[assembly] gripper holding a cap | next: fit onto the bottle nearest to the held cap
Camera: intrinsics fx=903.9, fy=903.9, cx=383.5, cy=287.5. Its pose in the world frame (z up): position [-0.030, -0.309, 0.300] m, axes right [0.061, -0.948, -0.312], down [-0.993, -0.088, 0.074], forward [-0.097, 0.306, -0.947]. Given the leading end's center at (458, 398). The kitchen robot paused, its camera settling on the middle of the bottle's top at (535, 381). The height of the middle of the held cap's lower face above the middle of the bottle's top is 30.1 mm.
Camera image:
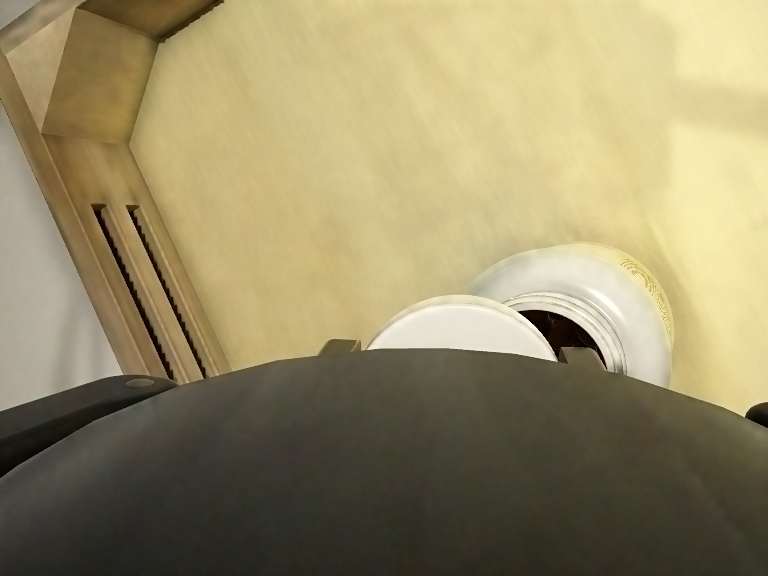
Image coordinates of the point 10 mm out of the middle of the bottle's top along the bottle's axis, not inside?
(527, 389)
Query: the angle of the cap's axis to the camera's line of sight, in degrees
14°
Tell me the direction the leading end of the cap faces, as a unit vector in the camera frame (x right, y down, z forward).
[0.10, -0.12, 0.99]
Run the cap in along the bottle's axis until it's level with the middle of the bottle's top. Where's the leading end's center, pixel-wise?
(490, 373)
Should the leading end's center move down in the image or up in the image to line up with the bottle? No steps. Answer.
down
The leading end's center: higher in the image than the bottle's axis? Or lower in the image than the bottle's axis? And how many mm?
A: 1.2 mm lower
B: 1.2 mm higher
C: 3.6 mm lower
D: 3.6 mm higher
B
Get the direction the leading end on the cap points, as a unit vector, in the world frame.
[0.03, 0.22, -0.98]
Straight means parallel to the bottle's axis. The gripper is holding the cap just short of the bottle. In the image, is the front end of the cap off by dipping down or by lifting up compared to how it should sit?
up
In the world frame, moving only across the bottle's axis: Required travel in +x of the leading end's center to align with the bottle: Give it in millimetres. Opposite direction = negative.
-0.6
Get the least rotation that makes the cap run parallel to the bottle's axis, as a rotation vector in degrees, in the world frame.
[-13, 2, 0]
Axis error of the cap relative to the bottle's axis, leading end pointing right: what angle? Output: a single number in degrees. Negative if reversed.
-13
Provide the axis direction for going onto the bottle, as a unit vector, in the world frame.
[0.00, 0.00, -1.00]
